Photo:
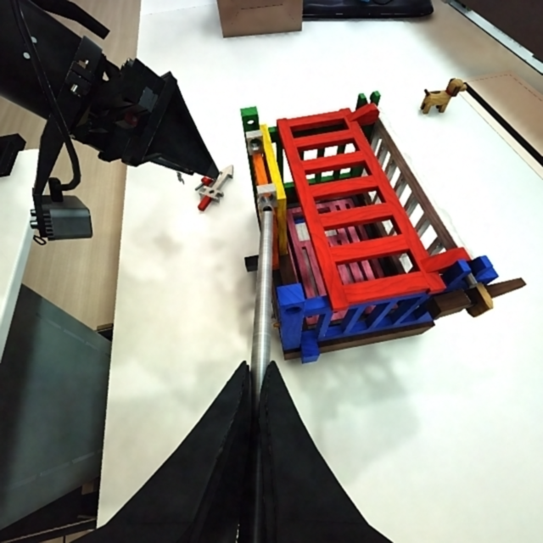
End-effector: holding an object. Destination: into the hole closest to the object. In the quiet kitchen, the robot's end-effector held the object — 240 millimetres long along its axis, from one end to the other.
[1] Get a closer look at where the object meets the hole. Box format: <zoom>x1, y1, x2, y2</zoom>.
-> <zoom>220, 140, 320, 240</zoom>
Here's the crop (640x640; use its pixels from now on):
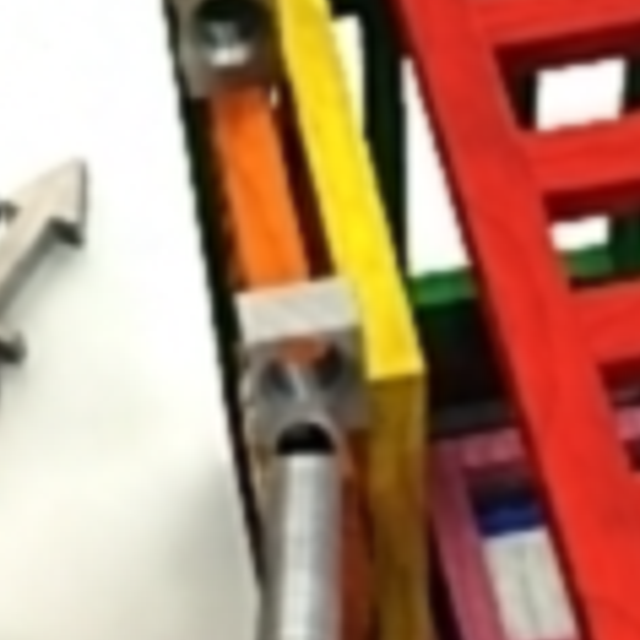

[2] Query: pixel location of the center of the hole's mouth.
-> (308, 377)

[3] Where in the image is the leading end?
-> (307, 417)

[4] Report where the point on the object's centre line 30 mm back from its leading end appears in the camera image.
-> (300, 583)

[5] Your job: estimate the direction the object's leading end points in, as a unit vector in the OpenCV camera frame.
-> [0.02, -0.72, 0.69]

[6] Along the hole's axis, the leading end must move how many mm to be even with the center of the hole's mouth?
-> 9.4 mm

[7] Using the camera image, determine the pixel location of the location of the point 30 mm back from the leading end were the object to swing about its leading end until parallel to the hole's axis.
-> (355, 633)

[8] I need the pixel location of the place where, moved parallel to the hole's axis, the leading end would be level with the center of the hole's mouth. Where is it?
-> (294, 356)

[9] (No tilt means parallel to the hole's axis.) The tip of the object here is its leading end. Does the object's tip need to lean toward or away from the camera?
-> It needs to lean toward the camera.

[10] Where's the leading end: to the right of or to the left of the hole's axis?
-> Left

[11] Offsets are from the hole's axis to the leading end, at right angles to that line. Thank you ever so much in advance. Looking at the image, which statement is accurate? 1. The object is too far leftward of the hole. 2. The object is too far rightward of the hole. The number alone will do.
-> 1

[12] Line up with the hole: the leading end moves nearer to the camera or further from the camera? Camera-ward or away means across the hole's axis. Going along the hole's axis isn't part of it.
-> Further

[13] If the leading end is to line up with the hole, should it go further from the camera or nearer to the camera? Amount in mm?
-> Further, 3.7 mm
